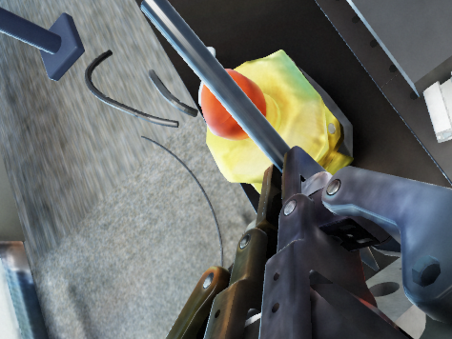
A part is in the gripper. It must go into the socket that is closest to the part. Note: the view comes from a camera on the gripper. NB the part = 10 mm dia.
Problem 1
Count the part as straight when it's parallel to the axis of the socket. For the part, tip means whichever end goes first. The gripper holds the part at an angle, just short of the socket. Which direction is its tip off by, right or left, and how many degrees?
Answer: Right, 23 degrees
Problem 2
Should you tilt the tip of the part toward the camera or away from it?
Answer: toward
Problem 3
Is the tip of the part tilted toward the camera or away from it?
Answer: away
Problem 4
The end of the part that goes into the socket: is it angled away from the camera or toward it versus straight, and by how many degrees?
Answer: Away from the camera, 7°
